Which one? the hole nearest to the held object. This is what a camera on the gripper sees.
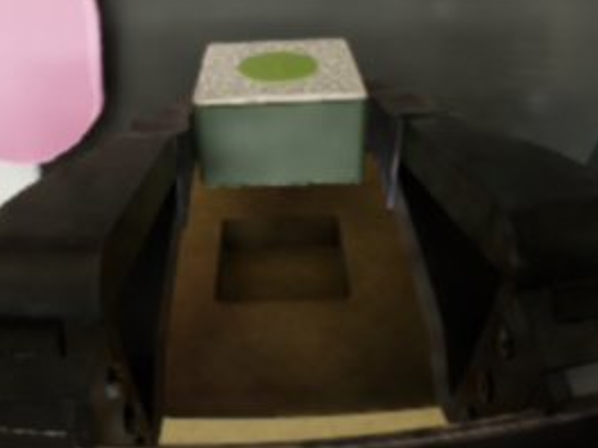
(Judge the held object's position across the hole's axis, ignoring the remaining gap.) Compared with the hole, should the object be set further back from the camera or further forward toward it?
Further back

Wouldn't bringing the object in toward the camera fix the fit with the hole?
No

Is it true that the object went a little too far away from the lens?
No
